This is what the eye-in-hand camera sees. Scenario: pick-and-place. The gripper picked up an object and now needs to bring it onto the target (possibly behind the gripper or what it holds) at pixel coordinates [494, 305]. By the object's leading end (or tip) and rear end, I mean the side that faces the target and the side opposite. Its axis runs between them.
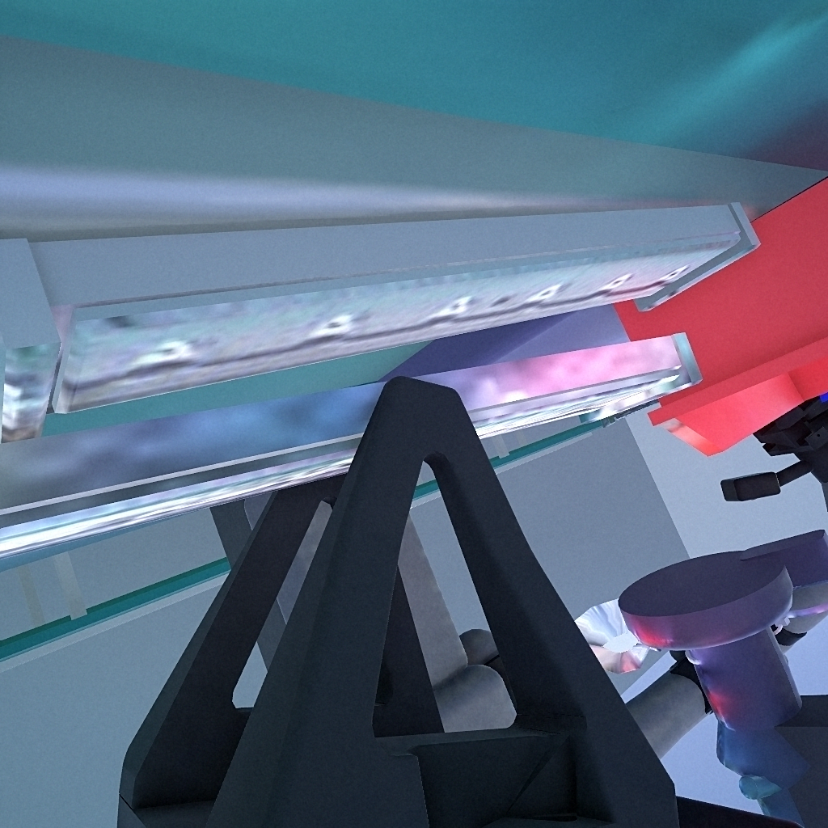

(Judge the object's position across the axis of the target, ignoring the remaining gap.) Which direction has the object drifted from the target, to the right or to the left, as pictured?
It has drifted to the left.
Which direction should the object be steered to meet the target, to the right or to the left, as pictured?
It should be steered to the right.
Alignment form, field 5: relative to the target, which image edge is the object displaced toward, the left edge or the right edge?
Left edge
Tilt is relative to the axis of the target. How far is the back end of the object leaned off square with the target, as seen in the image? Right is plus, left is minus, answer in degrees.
-5°
